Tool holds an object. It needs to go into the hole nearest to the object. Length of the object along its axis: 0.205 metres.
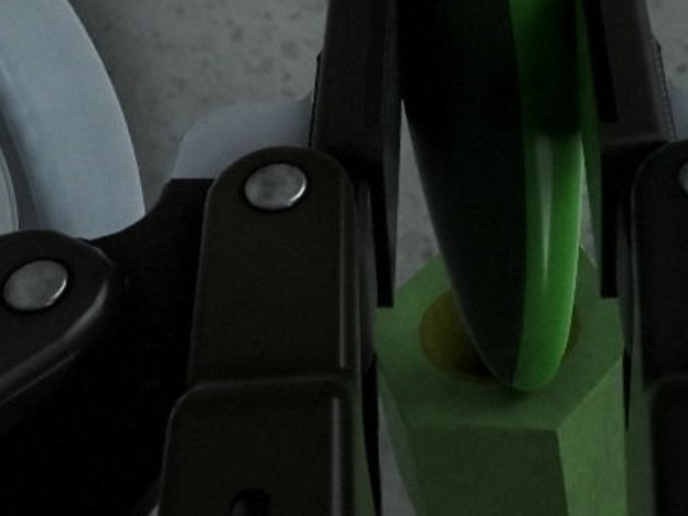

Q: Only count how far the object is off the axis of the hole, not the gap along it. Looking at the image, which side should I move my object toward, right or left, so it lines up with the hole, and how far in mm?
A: Left, 2.8 mm

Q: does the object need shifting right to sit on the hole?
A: no

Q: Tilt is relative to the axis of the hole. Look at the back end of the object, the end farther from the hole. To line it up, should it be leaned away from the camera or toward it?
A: Toward it

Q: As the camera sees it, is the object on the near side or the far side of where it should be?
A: the near side
